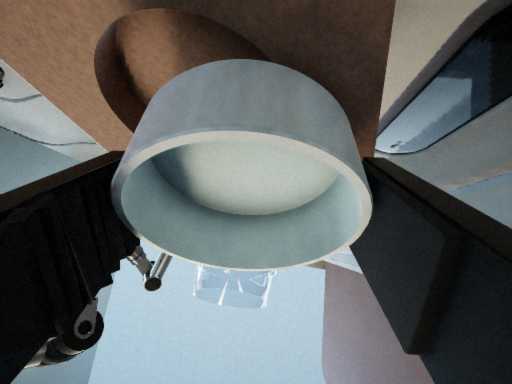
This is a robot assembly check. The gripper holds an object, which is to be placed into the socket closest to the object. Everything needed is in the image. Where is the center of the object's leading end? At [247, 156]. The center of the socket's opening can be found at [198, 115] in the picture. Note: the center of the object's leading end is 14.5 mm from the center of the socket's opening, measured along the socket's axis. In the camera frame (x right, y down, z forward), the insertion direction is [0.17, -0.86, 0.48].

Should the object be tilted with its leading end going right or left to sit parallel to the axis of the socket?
right
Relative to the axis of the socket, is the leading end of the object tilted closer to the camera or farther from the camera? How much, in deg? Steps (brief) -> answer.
Leading end at [247, 156]
20 mm back along its center line: [243, 204]
If it were straight, that would be at [234, 208]
The difference has a component of 5.1 px closer to the camera
At about 1.48 px/mm, that's 5.1 / 1.48 = 3.4 mm
Its rear end leans asin(3.4 / 20) = 10° that way, so its leading end points farther from the camera
=> farther, 10°
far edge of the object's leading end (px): [225, 208]
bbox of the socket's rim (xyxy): [94, 9, 295, 171]
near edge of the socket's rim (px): [214, 20]
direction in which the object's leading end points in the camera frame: [0.04, -0.79, 0.61]
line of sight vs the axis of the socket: 49°
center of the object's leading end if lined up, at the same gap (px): [186, 145]
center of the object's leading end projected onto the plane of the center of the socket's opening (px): [254, 125]
